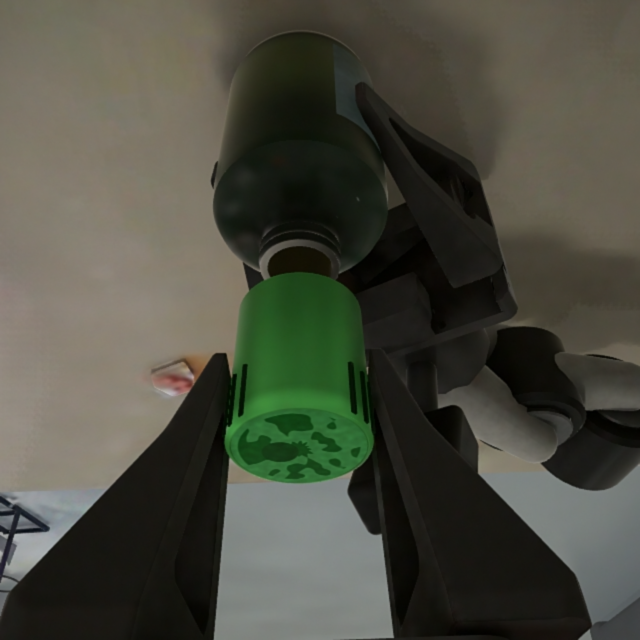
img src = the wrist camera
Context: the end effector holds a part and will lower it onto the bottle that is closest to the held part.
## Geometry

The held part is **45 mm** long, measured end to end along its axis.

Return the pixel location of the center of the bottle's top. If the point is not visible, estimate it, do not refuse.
[299, 271]

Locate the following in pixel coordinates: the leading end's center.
[300, 317]

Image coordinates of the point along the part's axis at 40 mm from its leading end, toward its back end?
[299, 431]

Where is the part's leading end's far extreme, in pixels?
[299, 357]

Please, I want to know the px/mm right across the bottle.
3.2

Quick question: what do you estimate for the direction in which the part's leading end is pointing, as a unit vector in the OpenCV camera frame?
[-0.02, -0.72, 0.70]

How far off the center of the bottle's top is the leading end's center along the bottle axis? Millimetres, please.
17.4 mm

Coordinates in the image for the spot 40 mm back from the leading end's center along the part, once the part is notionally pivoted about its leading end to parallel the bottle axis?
[298, 438]

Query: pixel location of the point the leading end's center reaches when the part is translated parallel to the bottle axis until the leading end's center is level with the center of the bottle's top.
[300, 275]

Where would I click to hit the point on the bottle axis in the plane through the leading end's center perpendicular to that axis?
[299, 313]

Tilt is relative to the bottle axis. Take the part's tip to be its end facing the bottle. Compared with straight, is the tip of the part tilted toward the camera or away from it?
The tip is tilted 5° away from the camera.

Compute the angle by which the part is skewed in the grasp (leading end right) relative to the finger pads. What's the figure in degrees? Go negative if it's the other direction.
0

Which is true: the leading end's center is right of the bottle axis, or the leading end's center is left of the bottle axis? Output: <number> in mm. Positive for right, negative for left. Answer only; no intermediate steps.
0.3

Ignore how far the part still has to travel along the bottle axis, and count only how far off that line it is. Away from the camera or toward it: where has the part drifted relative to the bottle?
Away from it

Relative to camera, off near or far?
Far
